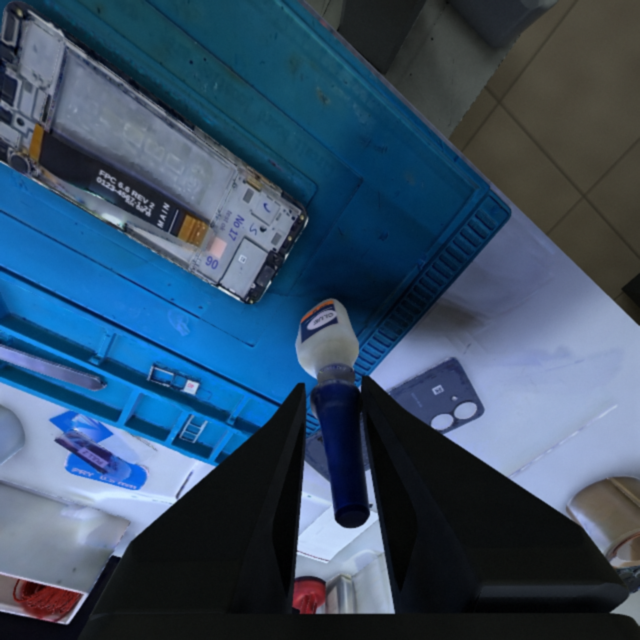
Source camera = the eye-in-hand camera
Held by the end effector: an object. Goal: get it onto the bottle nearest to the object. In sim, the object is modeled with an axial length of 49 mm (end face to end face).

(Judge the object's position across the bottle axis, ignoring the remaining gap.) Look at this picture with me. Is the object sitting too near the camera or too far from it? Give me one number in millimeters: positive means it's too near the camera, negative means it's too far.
-4.6 mm
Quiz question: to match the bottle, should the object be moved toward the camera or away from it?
Toward it
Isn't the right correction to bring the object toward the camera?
Yes
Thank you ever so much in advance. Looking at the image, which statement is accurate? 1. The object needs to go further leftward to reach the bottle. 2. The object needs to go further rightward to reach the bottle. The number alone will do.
2
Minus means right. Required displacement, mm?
-1.5 mm
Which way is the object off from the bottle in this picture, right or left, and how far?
Left, 1.5 mm
